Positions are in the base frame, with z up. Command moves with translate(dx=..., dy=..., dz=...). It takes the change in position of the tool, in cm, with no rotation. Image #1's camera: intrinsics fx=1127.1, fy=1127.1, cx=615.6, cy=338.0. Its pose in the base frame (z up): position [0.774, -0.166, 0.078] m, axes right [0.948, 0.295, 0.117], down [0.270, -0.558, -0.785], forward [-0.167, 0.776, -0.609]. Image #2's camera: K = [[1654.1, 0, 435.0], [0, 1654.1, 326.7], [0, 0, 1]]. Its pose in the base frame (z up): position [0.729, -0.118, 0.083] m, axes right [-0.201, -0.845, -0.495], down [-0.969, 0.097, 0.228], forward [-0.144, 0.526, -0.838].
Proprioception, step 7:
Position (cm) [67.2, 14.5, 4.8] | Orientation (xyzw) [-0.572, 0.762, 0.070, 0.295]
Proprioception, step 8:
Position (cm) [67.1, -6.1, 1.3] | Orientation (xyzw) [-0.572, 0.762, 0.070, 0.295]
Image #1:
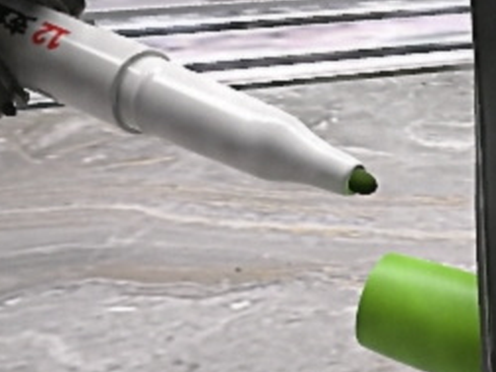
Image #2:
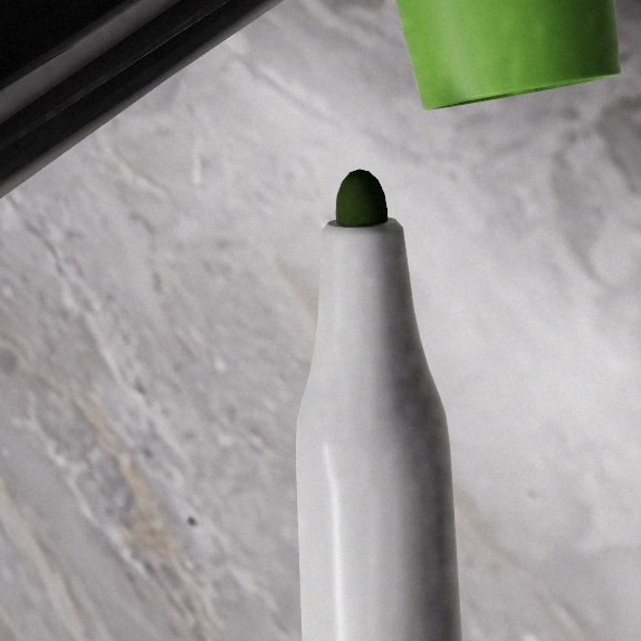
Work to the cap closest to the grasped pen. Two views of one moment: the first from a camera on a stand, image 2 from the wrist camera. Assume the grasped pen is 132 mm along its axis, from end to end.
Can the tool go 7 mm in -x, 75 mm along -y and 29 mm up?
translate(dx=-0.7, dy=-7.5, dz=2.9)

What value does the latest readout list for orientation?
[-0.572, 0.762, 0.070, 0.295]

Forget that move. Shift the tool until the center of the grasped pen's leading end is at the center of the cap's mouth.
translate(dx=0.2, dy=-0.4, dz=-1.2)
